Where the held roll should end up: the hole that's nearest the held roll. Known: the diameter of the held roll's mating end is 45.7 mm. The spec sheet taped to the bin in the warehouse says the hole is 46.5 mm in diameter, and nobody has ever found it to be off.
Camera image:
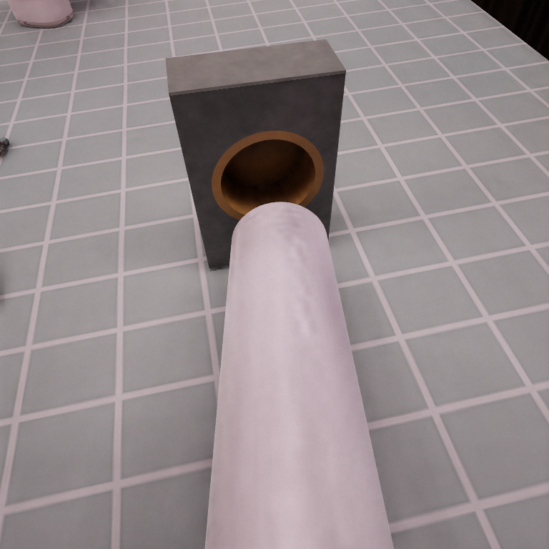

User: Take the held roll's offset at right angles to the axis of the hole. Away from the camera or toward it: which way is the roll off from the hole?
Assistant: away
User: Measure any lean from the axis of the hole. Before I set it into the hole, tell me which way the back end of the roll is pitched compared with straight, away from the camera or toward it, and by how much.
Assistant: Toward the camera by 13°
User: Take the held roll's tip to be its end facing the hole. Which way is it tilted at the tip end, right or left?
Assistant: right
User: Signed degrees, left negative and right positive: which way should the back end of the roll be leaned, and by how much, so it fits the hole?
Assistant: +7°
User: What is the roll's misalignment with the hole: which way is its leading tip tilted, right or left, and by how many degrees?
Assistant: Right, 7 degrees
